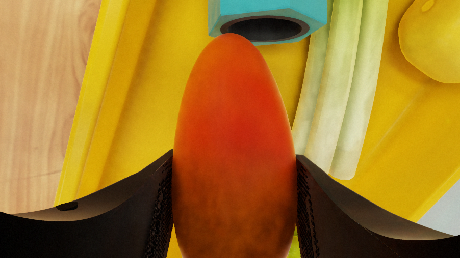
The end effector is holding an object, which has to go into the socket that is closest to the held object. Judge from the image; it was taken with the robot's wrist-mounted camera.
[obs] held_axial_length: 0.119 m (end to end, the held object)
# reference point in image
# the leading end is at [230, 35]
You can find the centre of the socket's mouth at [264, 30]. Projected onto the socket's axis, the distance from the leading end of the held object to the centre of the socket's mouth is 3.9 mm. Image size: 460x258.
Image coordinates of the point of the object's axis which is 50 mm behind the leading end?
[232, 138]
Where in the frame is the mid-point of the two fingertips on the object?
[236, 149]
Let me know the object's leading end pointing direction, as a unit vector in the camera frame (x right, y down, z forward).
[-0.02, -0.98, 0.18]
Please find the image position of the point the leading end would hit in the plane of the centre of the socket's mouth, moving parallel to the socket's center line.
[230, 27]
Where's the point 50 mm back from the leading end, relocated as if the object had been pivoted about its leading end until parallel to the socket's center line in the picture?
[231, 140]
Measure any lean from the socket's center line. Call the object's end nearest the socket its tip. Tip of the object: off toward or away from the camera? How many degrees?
Away, 11°
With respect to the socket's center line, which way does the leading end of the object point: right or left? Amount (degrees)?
Left, 1 deg
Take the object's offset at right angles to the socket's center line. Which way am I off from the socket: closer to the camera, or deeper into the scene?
Closer to the camera.
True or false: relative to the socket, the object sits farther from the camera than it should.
False
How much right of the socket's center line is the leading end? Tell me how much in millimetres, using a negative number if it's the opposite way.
-16.6
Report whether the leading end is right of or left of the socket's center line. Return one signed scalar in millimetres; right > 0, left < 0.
-16.6
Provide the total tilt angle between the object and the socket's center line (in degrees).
11 deg
